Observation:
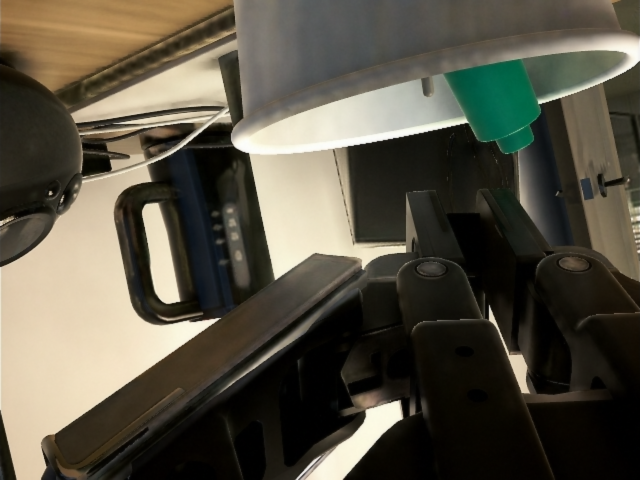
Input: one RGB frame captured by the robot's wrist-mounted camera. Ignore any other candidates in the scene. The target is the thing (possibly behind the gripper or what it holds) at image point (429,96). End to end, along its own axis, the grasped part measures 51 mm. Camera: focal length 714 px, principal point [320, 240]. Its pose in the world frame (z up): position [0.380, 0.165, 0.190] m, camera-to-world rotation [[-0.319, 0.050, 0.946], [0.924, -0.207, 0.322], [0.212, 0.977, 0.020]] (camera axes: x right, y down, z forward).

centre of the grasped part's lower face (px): [455, 213]
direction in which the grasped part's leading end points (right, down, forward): [-0.04, -1.00, -0.05]
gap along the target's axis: 27.3 mm
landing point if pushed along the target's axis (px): [431, 97]

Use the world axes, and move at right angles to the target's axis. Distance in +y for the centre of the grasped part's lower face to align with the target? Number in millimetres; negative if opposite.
-1.6

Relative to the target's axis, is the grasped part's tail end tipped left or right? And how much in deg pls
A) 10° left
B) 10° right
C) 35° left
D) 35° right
A

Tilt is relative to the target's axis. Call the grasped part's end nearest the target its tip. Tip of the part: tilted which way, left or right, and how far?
10° to the right

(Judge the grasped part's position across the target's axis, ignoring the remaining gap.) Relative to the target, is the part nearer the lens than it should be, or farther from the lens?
Farther

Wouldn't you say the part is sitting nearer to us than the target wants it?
No

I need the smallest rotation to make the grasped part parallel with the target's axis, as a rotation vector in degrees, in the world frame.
[-9, -5, 0]

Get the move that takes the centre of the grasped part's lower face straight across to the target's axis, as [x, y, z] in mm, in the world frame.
[-2.2, -1.6, 0.0]

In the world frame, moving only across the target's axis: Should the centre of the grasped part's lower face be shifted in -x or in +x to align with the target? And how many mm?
2.2 mm -x
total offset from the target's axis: 2.7 mm
